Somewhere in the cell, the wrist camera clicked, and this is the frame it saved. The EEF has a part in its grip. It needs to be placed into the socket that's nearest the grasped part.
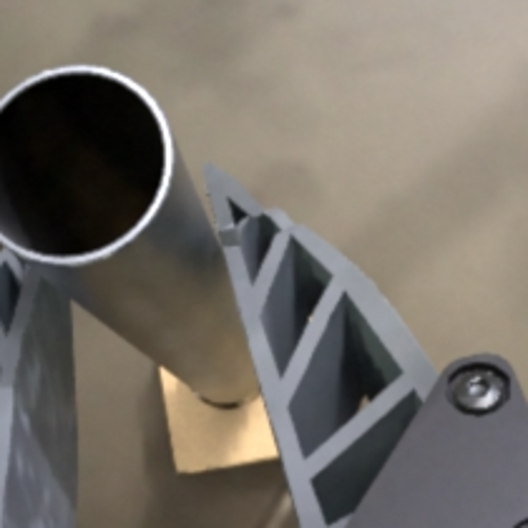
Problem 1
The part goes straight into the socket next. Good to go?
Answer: Yes. It's lined up and straight, so guide it straight in.
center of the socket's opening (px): (227, 364)
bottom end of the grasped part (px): (224, 362)
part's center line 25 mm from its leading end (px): (213, 348)
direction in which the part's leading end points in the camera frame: [0.06, 0.42, 0.91]
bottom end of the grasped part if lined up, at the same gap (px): (225, 362)
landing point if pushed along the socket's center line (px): (226, 363)
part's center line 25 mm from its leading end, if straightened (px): (211, 351)
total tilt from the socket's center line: 2°
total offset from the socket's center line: 0 mm
